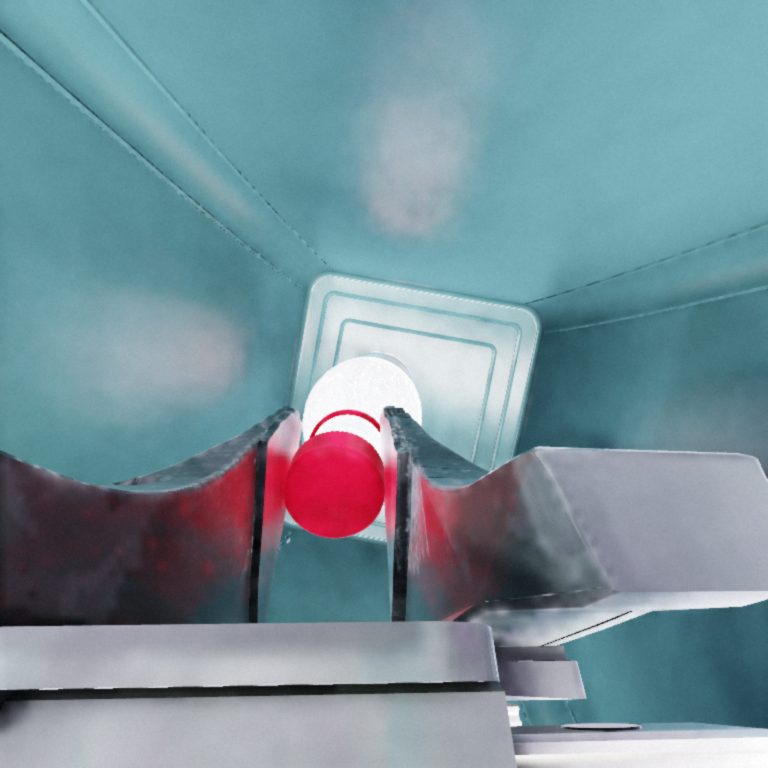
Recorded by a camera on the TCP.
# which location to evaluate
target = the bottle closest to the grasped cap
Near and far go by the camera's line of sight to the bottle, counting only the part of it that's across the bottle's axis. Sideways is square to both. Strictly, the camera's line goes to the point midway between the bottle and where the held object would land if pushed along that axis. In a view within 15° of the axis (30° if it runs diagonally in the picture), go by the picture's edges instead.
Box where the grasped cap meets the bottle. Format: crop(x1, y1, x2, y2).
crop(220, 390, 390, 560)
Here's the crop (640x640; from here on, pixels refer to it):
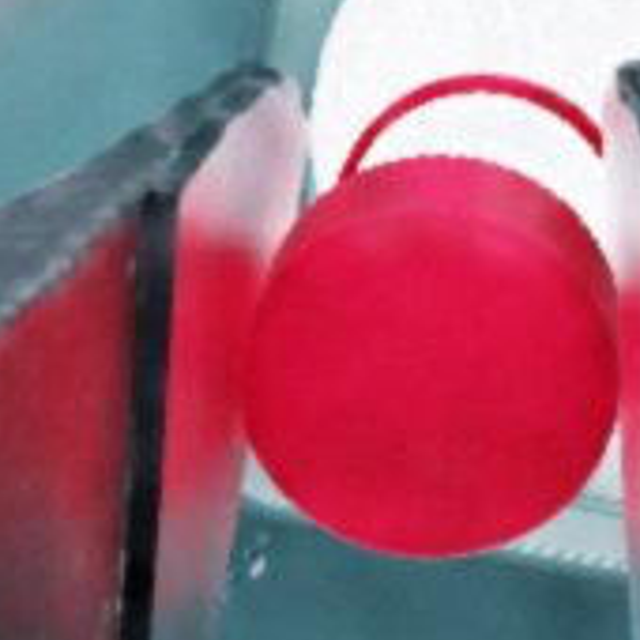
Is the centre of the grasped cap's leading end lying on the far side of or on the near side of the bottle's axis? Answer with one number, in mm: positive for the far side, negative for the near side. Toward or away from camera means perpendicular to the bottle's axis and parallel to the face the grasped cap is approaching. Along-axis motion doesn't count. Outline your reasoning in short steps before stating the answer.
Leading end at (442,319), bottle at (464,265)
Gap along the axis ≈ 7.7 mm
Pushed straight on, it lands at (455,291)
Its miss has a component of 27.5 px to the far side
Scale that way ≈ 10.31 px/mm
Offset = 27.5 / 10.31 = 2.7 mm
=> 2.7
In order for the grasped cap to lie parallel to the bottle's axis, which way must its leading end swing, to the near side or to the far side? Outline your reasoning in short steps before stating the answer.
If it were straight, the grasped cap would be seen about 21° from end-on
It's seen about 28° from end-on
Its tail end leans 28 - 21 = 7° to the far side, so its leading end points to the near side
=> far side
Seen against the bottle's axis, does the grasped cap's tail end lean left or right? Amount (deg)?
right, 7°
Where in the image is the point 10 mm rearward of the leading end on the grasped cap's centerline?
(431,377)
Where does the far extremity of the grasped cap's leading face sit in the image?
(373,462)
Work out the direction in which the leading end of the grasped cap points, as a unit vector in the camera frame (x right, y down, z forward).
[-0.02, -0.25, 0.97]
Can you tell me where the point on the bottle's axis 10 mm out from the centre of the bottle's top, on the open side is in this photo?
(448,300)
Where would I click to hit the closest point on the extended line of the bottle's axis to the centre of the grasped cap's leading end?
(452,291)
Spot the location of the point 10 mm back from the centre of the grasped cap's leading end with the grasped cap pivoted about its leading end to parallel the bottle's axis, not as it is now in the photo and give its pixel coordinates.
(424,359)
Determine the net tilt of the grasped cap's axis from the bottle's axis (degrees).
9°
